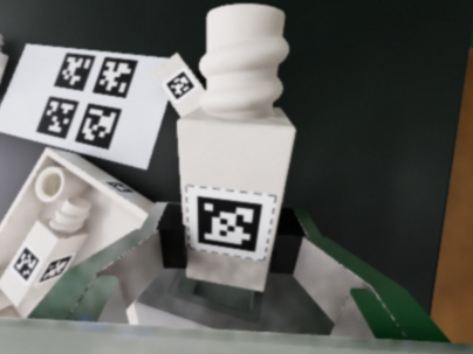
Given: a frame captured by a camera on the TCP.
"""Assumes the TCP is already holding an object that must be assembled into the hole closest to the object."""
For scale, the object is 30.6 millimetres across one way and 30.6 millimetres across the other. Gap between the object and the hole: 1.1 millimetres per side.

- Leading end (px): (228, 252)
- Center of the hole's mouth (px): (222, 265)
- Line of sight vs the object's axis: 40 degrees
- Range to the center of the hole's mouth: 10.8 cm
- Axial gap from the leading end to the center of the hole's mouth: 12.3 mm
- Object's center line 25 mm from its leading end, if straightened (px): (232, 208)
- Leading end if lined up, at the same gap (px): (223, 247)
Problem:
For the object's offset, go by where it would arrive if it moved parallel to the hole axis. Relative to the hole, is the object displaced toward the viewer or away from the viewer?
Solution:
Toward the viewer
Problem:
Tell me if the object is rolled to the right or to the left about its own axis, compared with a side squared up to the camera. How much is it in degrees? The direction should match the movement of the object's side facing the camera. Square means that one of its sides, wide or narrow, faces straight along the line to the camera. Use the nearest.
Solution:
4 degrees left
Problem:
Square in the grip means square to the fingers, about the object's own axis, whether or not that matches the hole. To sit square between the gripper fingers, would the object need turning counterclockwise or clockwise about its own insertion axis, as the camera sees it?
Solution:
Counterclockwise
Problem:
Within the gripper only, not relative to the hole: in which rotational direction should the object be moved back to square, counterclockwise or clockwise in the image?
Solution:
Counterclockwise
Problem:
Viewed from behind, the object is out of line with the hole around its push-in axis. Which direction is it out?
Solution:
Counterclockwise
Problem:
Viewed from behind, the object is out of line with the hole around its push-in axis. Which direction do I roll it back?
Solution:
Clockwise
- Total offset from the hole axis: 3.6 mm
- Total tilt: 1 degree
